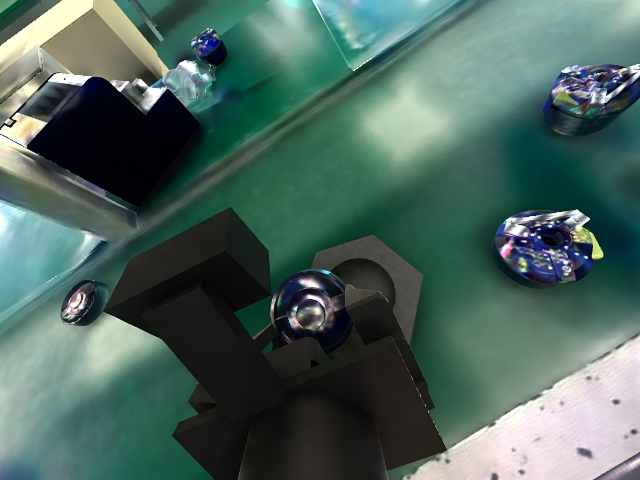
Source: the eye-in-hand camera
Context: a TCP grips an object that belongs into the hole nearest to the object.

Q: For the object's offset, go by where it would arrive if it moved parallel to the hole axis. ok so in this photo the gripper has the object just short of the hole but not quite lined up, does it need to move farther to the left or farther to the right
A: farther to the right
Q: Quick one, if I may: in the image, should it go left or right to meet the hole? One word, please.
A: right
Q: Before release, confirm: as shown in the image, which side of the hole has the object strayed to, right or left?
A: Left
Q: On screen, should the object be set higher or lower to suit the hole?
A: higher
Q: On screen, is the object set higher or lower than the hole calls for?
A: lower
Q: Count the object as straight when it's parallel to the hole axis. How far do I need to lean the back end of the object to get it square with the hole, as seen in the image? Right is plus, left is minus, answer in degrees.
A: -7°
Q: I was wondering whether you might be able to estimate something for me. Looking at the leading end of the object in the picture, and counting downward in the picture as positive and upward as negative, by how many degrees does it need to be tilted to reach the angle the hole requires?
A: +23°
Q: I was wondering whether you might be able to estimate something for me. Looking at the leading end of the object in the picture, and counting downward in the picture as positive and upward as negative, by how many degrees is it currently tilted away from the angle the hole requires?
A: -23°
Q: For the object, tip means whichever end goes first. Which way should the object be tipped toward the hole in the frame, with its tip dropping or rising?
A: dropping
